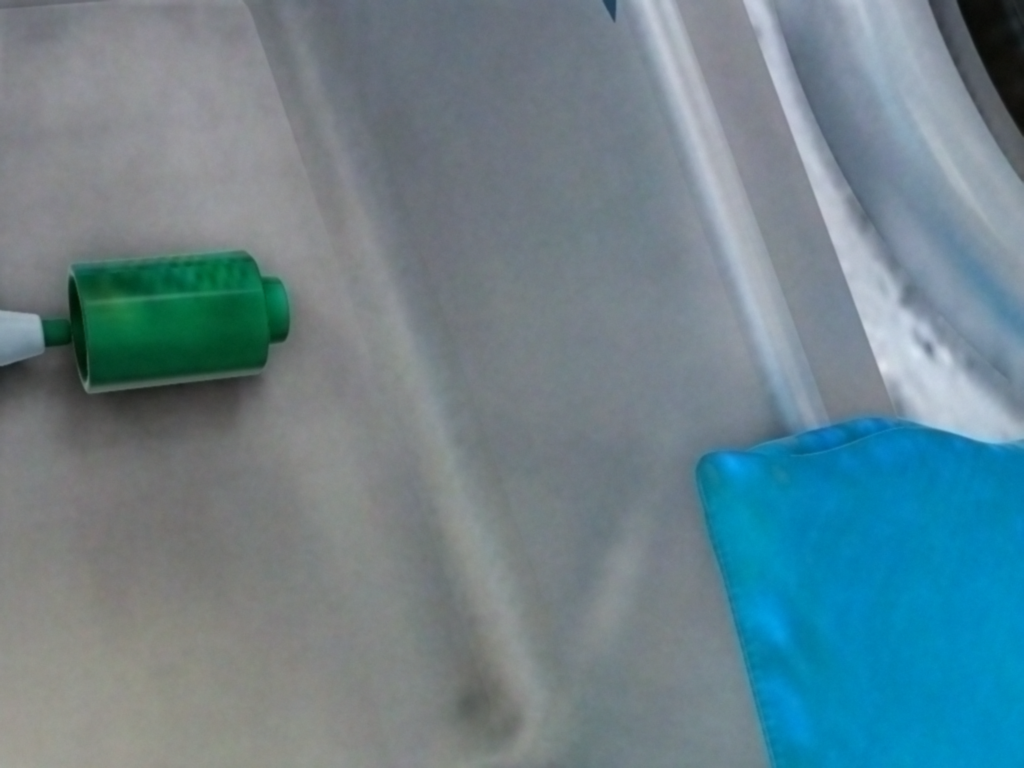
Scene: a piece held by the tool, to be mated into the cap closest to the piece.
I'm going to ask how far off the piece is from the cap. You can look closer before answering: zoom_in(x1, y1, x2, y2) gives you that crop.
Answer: zoom_in(0, 190, 220, 410)
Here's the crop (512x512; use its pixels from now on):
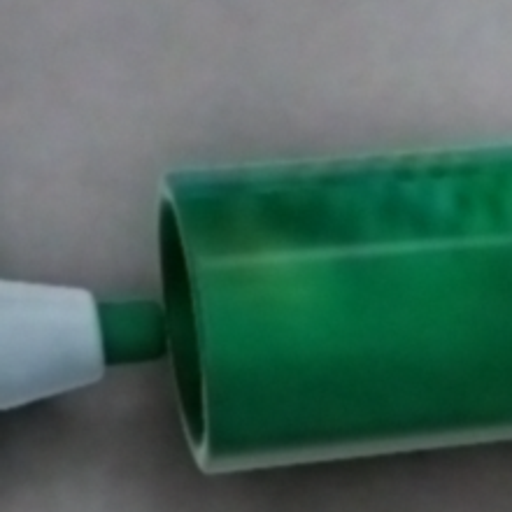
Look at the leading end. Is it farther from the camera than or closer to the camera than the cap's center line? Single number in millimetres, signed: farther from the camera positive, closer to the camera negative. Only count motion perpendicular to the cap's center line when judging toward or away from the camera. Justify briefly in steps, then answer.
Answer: Leading end at (164, 328), cap at (180, 323)
Gap along the axis ≈ 0.7 mm
Pushed straight in, it lands at (176, 327)
Its miss has a component of 4.2 px farther from the camera
Scale that way ≈ 1.97 px/mm
Offset = 4.2 / 1.97 = 2.1 mm
Final answer: 2.1
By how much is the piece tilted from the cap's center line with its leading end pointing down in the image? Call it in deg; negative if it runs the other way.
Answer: 0
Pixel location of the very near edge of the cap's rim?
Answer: (195, 321)
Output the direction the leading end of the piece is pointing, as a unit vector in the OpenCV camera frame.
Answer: [0.87, -0.13, 0.48]
